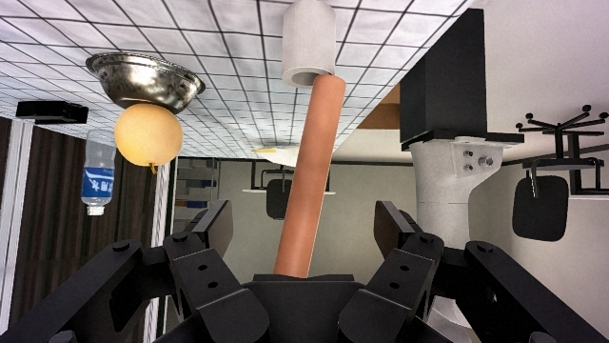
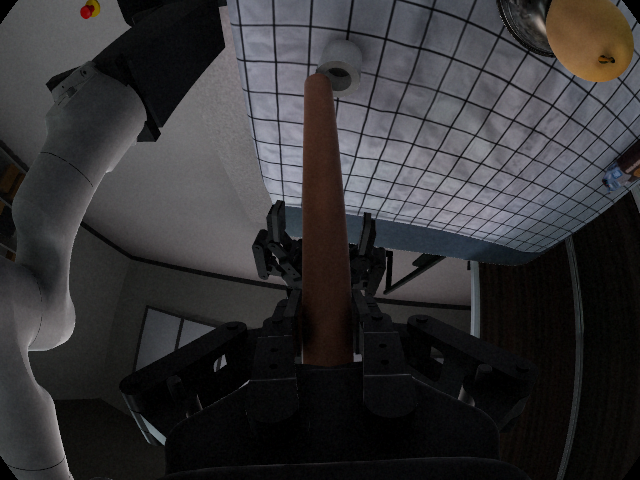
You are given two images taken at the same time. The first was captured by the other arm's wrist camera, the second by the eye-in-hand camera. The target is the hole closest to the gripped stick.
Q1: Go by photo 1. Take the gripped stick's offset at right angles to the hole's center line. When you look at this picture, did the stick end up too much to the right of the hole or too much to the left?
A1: right

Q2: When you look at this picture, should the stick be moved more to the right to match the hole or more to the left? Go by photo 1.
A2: left

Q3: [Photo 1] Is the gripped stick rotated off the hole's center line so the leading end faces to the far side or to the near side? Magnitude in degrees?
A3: Near side, 0.6°

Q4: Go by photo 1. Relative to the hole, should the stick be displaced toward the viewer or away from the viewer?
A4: Away from the viewer

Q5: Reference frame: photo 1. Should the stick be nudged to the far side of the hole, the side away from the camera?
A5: Yes

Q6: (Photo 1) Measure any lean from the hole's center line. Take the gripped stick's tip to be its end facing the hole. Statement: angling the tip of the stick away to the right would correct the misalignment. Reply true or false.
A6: false
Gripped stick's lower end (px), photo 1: [330, 80]
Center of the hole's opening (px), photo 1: [308, 79]
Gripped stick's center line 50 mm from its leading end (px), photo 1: [318, 141]
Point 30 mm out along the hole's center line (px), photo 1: [307, 115]
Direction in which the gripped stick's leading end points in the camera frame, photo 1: [0.20, -0.98, 0.07]
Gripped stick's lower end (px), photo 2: [317, 83]
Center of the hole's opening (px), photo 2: [337, 79]
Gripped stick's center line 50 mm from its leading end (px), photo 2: [319, 114]
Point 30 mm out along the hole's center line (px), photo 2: [333, 96]
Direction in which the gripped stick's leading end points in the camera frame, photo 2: [-0.02, -0.90, 0.43]
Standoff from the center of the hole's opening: 3 mm
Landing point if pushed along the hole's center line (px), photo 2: [318, 82]
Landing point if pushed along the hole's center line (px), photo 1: [330, 77]
